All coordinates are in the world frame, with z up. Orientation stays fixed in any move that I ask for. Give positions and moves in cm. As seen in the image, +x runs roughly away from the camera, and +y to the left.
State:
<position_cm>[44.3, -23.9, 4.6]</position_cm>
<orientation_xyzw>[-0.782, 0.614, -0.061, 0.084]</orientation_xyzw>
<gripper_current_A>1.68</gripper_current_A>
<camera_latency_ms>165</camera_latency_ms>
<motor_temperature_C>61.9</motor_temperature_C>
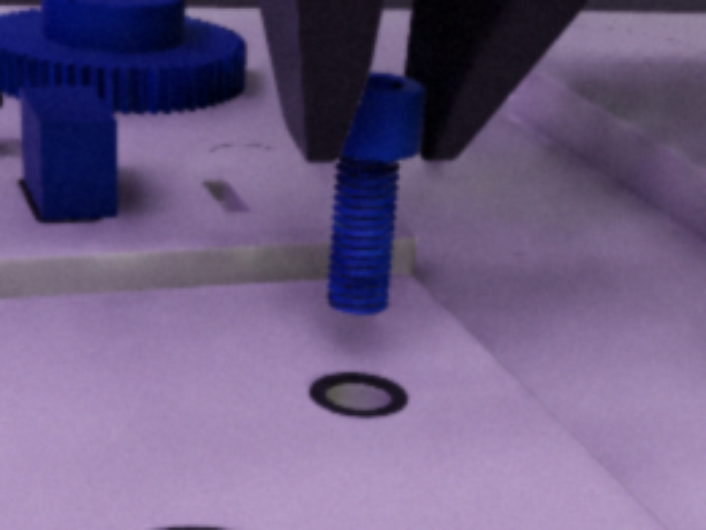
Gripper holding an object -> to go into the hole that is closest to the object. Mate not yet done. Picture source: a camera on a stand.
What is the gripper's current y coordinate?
-23.9
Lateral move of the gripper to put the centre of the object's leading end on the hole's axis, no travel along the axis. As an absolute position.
[43.7, -23.9, 4.6]
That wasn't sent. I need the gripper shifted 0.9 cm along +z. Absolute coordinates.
[44.3, -23.9, 5.5]
